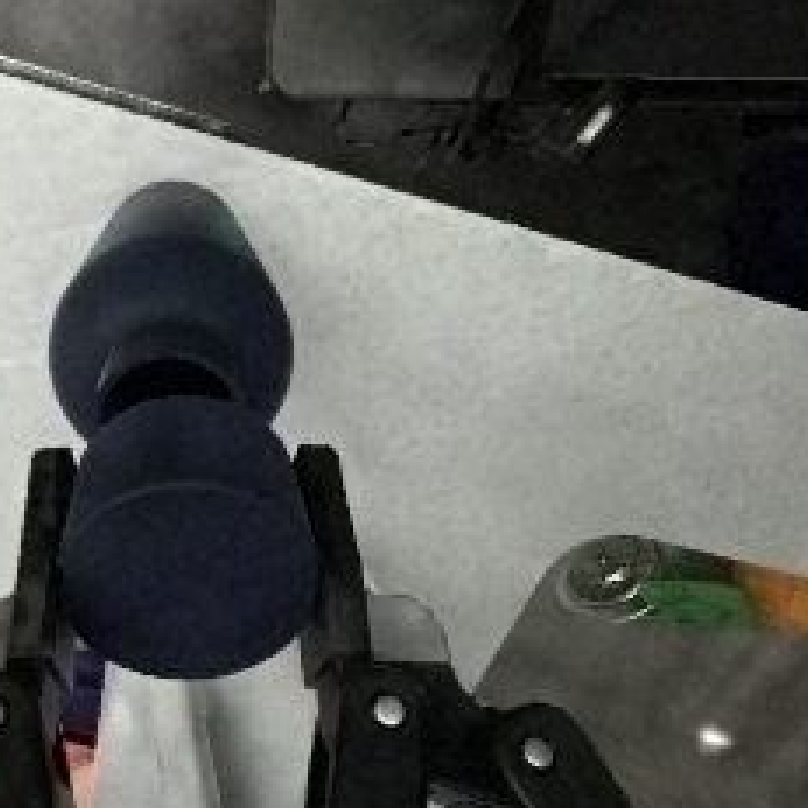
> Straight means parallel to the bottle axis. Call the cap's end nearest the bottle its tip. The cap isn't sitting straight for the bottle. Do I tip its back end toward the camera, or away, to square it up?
Toward

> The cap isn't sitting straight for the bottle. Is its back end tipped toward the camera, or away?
Away

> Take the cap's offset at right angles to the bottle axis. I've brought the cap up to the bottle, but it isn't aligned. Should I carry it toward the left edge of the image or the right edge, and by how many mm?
The left edge, 3.4 mm
